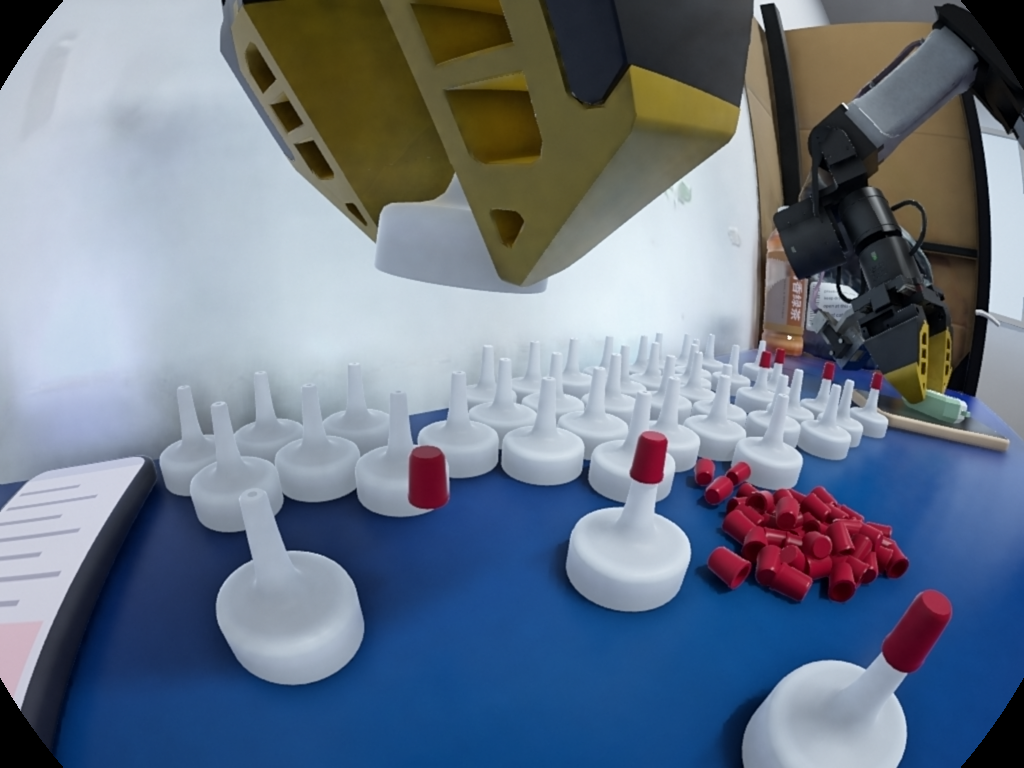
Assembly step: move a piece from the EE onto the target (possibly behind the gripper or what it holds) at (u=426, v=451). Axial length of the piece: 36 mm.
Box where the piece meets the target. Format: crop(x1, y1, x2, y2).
crop(260, 200, 600, 540)
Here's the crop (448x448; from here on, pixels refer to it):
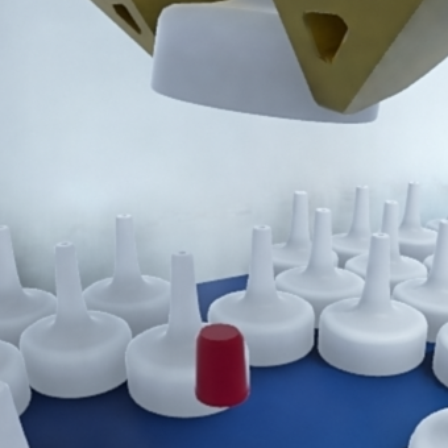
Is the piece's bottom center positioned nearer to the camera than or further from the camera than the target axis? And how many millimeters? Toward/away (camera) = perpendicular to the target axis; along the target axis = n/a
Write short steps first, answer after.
Bottom at (264, 98), target at (219, 331)
Gap along the axis ≈ 32.9 mm
Pushed straight on, it lands at (260, 316)
Its miss has a component of 14.5 px further from the camera
Scale that way ≈ 2.75 px/mm
Offset = 14.5 / 2.75 = 5.3 mm
=> 5.3 mm further
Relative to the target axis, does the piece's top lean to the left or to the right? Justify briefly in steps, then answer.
Bottom at (264, 98)
10 mm back along its center line: (275, 28)
If it were straight, that would be at (267, 28)
The difference has a component of 8.0 px to the right
At about 7.21 px/mm, that's 8.0 / 7.21 = 1.1 mm
Its top leans asin(1.1 / 10) = 6° that way, so its bottom points to the left
=> Right
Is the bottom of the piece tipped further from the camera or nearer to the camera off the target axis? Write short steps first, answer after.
Bottom at (264, 98)
10 mm back along its center line: (275, 28)
If it were straight, that would be at (267, 28)
The difference has a component of 1.2 px nearer to the camera
At about 0.95 px/mm, that's 1.2 / 0.95 = 1.3 mm
Its top leans asin(1.3 / 10) = 7° that way, so its bottom points further from the camera
=> Further
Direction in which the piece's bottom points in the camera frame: [-0.18, 0.92, 0.36]
